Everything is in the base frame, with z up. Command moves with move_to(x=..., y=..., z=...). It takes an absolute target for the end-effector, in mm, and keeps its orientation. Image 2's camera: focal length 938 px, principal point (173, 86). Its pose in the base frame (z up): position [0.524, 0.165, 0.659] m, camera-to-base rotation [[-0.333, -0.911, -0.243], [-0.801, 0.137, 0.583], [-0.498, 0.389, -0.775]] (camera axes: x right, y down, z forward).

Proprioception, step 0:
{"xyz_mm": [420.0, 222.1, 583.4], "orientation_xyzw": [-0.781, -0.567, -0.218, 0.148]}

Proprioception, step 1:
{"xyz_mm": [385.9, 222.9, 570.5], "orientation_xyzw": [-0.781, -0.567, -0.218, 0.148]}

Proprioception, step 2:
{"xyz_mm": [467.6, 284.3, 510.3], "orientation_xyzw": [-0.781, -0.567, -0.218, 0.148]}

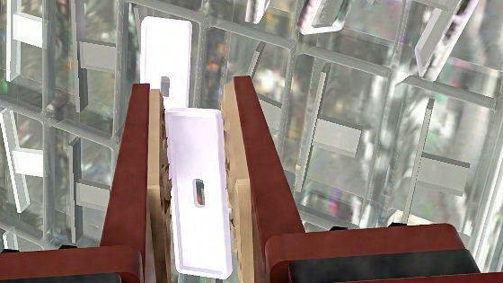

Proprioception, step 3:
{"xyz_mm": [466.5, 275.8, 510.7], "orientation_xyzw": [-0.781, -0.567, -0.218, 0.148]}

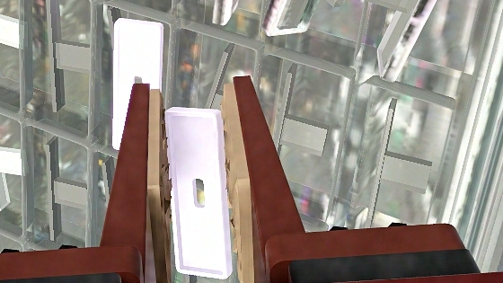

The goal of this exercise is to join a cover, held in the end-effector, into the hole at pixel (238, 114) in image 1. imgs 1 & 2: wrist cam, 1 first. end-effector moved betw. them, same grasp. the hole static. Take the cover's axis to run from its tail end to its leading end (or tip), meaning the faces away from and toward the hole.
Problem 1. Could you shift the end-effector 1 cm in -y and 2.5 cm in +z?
move_to(x=466.5, y=265.8, z=535.7)

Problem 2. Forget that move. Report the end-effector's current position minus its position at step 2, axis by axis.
[-1.1, -8.5, 0.4]

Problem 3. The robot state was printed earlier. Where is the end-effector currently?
[466.5, 275.8, 510.7]
